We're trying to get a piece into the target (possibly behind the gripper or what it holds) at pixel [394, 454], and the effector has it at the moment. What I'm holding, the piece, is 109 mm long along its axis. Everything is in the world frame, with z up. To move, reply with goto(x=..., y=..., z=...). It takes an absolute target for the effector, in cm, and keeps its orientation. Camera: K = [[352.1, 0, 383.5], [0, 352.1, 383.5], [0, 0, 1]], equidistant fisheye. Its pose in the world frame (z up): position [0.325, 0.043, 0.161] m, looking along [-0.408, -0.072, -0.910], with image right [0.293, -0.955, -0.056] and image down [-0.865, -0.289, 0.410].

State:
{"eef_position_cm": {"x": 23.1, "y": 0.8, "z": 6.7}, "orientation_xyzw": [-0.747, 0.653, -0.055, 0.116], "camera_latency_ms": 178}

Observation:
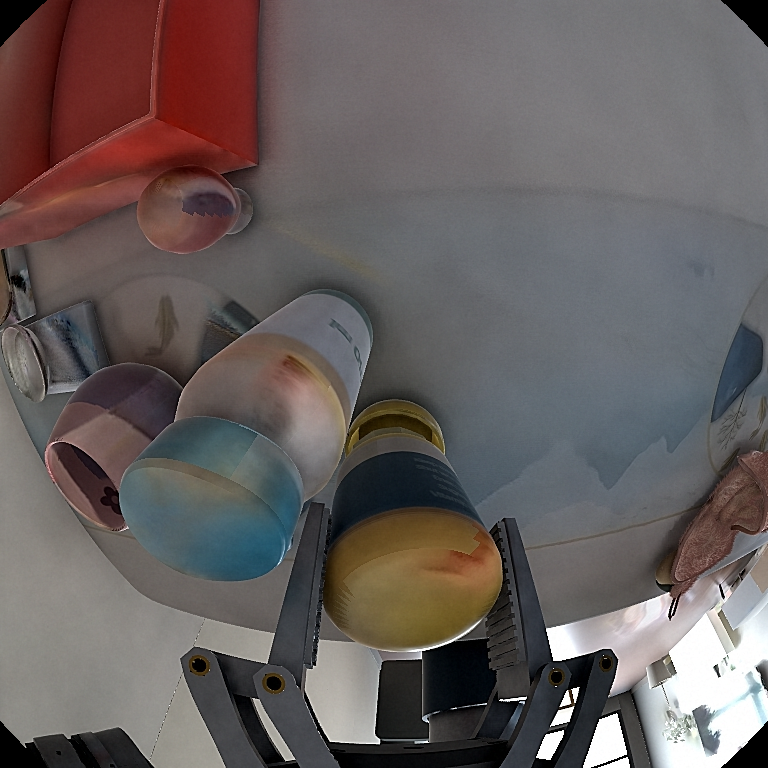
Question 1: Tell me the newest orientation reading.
[-0.747, 0.653, -0.055, 0.116]

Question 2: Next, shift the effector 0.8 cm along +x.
goto(x=23.9, y=0.8, z=6.7)
